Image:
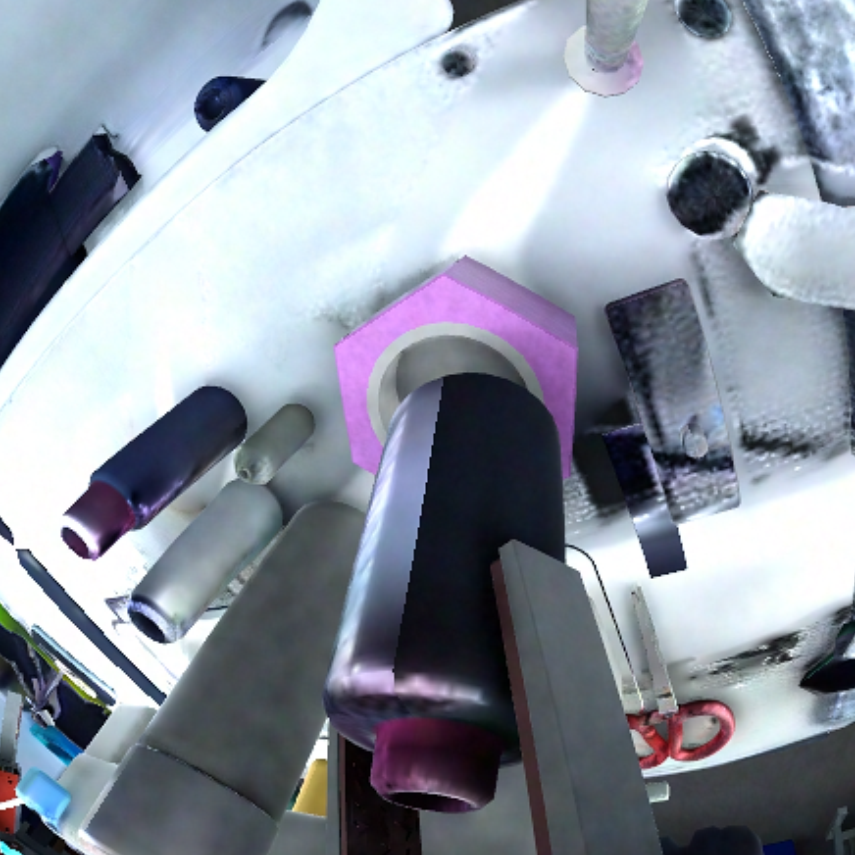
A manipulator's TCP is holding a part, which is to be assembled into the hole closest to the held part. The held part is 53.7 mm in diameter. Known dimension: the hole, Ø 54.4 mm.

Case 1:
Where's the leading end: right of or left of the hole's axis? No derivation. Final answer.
Right

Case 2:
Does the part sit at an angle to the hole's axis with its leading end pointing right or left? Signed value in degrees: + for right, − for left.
-9

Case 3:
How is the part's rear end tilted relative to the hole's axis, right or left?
Right

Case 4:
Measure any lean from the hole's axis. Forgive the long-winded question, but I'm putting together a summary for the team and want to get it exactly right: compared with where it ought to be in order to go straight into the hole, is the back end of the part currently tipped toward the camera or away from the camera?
Away

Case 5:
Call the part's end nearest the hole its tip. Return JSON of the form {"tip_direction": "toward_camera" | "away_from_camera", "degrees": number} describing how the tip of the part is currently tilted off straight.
{"tip_direction": "toward_camera", "degrees": 5}
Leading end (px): [473, 442]
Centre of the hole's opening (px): [453, 411]
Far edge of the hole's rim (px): [429, 471]
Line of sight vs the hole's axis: 28 deg
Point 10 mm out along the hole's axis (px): [447, 424]
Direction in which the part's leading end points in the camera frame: [0.14, -0.62, 0.77]
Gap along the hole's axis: 0.016 m
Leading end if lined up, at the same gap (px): [442, 433]
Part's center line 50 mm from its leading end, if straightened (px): [437, 545]
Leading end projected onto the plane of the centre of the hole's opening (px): [481, 419]
